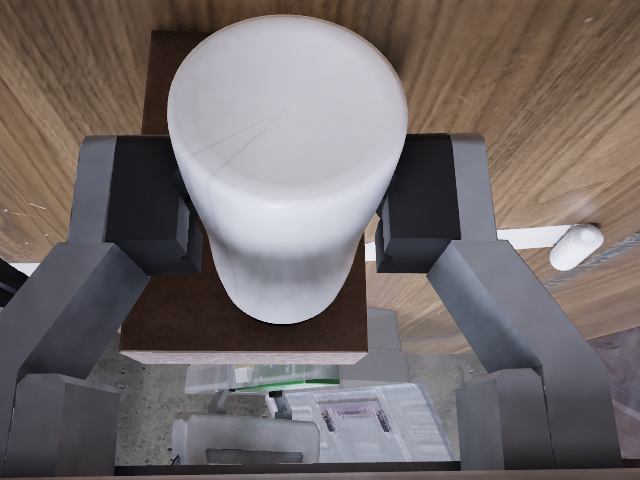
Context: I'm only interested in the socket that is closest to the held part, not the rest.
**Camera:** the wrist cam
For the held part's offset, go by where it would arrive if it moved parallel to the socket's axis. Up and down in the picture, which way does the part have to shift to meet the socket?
Up

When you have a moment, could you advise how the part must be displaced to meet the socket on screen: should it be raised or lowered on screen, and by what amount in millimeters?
Raised, 3 mm

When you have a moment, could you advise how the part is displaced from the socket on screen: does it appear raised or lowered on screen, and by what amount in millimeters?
Lowered, 3 mm
